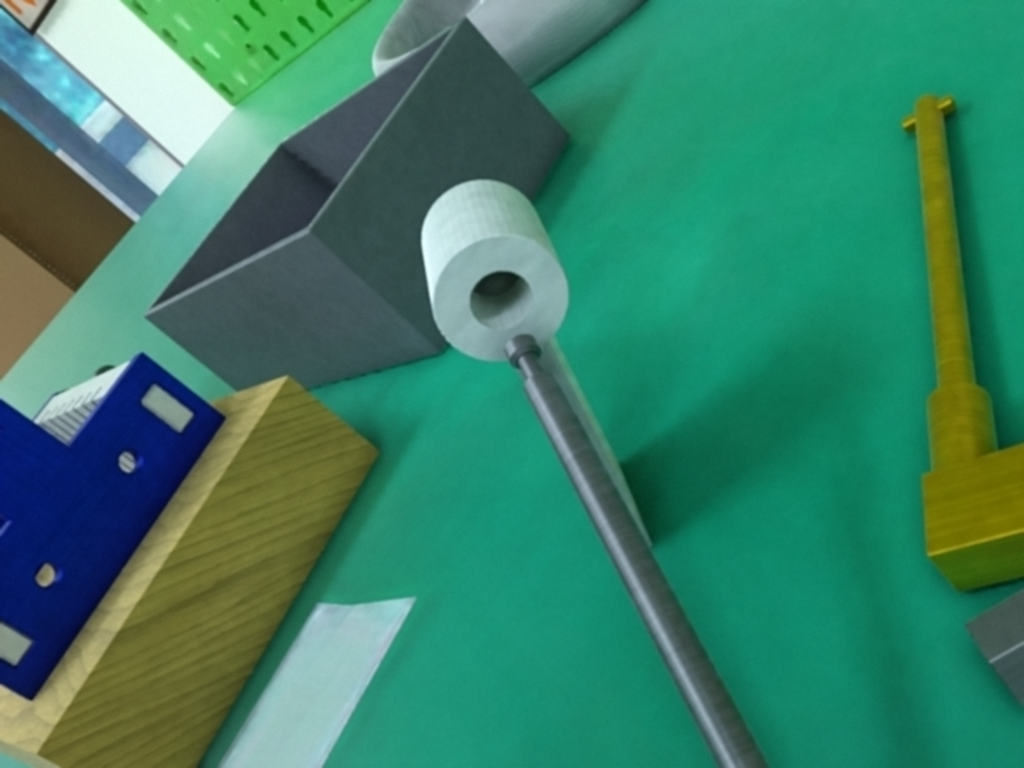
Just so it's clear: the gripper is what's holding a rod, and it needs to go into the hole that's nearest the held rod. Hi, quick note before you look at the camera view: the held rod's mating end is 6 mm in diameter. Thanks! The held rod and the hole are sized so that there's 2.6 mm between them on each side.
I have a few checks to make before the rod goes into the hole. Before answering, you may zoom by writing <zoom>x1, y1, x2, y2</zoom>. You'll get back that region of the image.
<zoom>360, 160, 670, 470</zoom>
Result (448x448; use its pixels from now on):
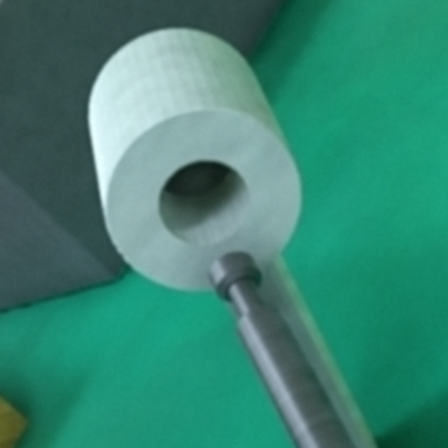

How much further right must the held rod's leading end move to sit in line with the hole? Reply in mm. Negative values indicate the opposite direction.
-0.6

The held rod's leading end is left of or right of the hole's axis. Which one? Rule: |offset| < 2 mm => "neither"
neither

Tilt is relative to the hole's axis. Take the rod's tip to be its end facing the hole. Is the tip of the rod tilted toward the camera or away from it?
toward

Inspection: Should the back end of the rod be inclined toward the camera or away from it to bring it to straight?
The back end should be inclined 22° toward the camera.

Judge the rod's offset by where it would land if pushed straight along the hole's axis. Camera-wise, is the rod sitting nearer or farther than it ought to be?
farther

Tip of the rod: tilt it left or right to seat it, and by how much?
Right by 8°
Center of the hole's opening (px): [204, 203]
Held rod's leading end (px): [229, 265]
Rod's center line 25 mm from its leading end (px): [309, 415]
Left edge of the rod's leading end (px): [206, 274]
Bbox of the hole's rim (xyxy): [158, 159, 249, 245]
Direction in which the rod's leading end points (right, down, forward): [-0.35, -0.70, 0.63]
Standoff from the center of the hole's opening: 3.3 mm
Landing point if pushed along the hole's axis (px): [225, 253]
